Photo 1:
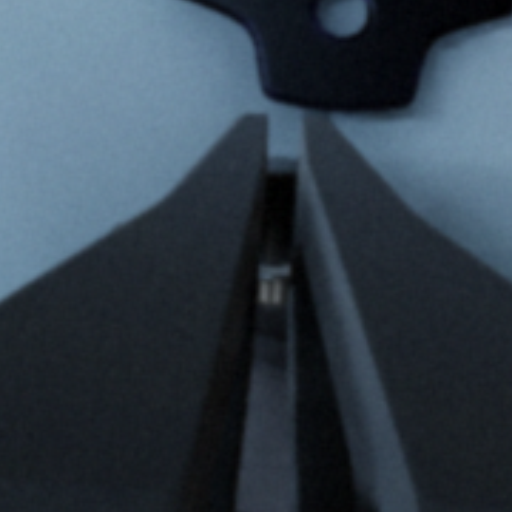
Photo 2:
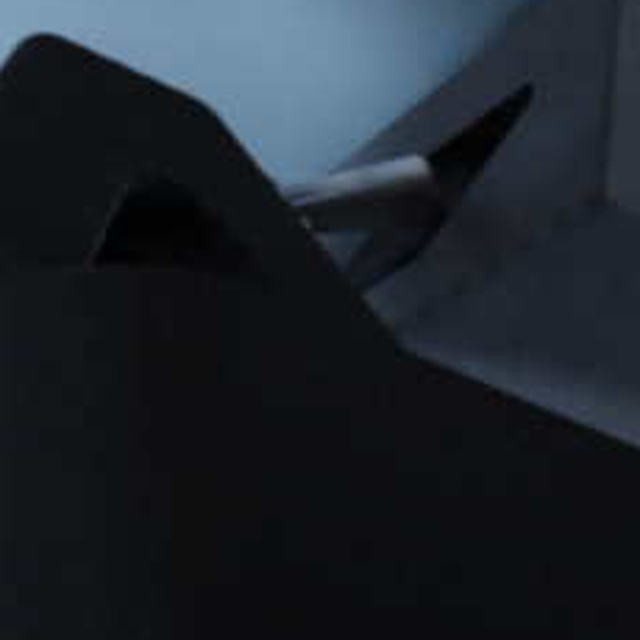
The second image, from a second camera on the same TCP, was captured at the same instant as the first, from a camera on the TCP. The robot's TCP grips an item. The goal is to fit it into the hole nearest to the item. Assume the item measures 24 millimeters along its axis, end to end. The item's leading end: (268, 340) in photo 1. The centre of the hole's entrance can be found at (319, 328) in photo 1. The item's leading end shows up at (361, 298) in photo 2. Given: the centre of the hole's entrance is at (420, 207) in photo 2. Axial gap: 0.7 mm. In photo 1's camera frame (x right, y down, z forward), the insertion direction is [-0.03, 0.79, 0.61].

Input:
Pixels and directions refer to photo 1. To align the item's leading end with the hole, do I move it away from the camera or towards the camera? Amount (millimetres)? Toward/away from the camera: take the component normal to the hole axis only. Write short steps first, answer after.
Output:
Photo 1: leading end at (268, 340), hole at (319, 328)
Photo 2: leading end at (361, 298), hole at (420, 207)
Let g be the gap along the axis, d the offset away from photo 1's camera, and s the offset to the right in photo 1
s ≈ -6.3 mm
In photo 1 it looks -2.0 mm out along the axis: 0.78 g + 0.62 d + 0.02 s = -2.0
In photo 2 it looks 7.4 mm across the axis (down is positive): -0.54 d - 0.84 s = 7.4
Solving: g = 0.7 mm, d = -3.9 mm
Final answer: 3.9 mm away
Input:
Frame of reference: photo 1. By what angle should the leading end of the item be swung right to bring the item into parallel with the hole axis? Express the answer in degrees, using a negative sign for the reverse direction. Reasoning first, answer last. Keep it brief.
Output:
Leading end at (268, 340)
20 mm back along its center line: (278, 195)
If it were straight, that would be at (276, 199)
The difference has a component of 1.5 px right
At about 9.04 px/mm, that's 1.5 / 9.04 = 0.2 mm
Its back end leans asin(0.2 / 20) = 1° that way, so its leading end points left
Final answer: 1
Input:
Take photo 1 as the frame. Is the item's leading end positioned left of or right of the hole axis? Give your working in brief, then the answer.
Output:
Leading end at (268, 340), hole at (319, 328)
Gap along the axis ≈ 0.7 mm
Pushed straight in, it lands at (267, 344)
Its miss has a component of 50.7 px left
Scale that way ≈ 8.11 px/mm
Offset = 50.7 / 8.11 = 6.3 mm
Final answer: left
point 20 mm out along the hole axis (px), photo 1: (333, 191)
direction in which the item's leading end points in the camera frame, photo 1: [-0.04, 0.82, 0.57]
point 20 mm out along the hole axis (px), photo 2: (172, 76)
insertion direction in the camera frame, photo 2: [0.84, 0.46, 0.29]
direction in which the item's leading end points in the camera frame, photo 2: [0.83, 0.49, 0.26]
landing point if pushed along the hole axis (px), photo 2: (369, 302)
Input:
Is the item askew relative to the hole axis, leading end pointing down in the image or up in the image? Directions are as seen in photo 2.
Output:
down
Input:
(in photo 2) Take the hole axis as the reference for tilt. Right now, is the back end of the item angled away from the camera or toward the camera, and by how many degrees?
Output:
Away from the camera, 2 degrees
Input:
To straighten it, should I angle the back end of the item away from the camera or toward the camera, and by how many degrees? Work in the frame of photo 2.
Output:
Toward the camera, 2 degrees
